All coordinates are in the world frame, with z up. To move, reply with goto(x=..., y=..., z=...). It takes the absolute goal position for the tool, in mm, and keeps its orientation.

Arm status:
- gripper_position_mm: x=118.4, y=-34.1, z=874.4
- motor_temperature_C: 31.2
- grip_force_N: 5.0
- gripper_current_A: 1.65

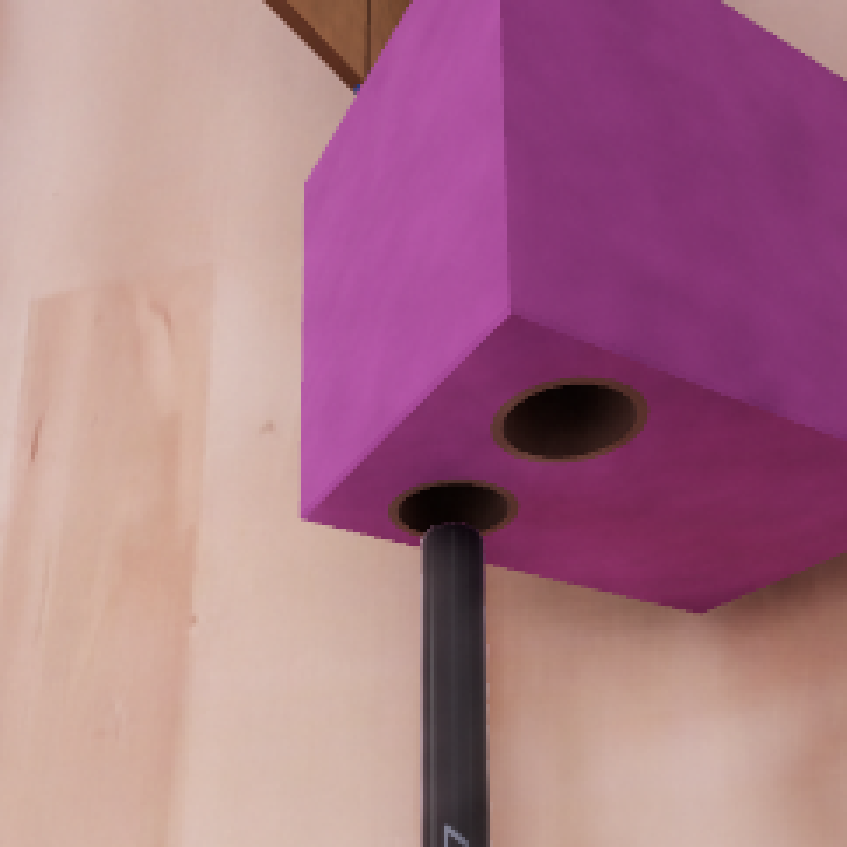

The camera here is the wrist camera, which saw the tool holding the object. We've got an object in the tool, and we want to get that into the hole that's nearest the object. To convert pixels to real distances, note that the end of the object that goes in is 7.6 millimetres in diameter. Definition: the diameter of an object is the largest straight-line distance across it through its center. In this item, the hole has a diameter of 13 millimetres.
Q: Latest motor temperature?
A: 31.2 C
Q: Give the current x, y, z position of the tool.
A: x=118.4, y=-34.1, z=874.4
